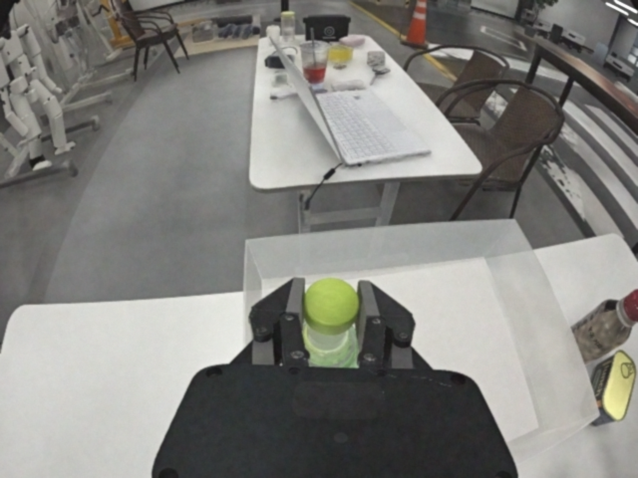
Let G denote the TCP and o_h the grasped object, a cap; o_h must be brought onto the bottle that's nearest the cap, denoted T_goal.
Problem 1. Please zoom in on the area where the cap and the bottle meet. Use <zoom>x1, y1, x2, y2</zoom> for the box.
<zoom>260, 260, 370, 370</zoom>
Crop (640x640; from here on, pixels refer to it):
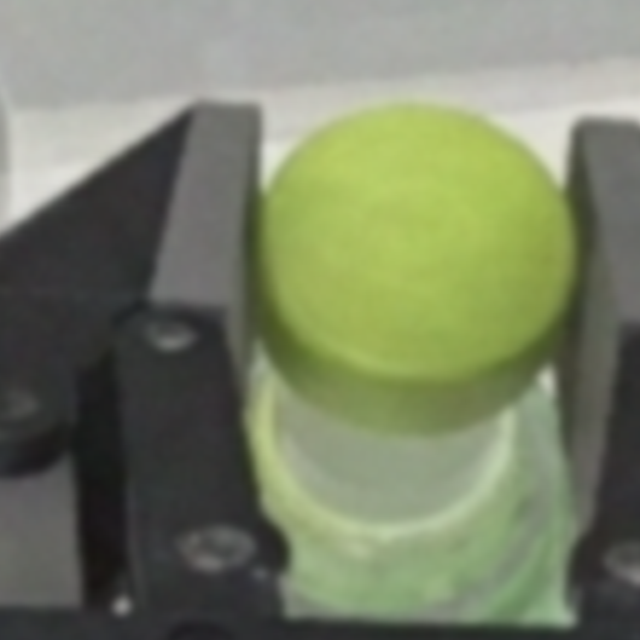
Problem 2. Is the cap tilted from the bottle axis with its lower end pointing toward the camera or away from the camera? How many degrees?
Toward, 1°
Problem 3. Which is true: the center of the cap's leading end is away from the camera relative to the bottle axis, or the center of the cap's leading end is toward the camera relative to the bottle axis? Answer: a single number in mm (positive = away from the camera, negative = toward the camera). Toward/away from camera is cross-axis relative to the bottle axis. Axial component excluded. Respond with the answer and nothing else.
-2.9
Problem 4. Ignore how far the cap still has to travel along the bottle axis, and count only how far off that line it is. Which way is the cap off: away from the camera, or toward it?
toward
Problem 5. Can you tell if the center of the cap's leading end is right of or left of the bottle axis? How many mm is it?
Right, 0.7 mm
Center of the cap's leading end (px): (409, 294)
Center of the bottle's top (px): (391, 384)
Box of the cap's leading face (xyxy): [249, 158, 566, 440]
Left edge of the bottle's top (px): (274, 370)
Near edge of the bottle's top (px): (377, 493)
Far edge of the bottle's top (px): (404, 281)
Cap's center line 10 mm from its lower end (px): (415, 246)
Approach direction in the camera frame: [-0.02, 0.62, 0.78]
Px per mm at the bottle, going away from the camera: 8.2
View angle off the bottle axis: 22°
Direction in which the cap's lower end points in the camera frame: [-0.02, 0.63, 0.78]
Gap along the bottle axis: 30.2 mm
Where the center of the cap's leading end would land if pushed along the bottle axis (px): (394, 409)
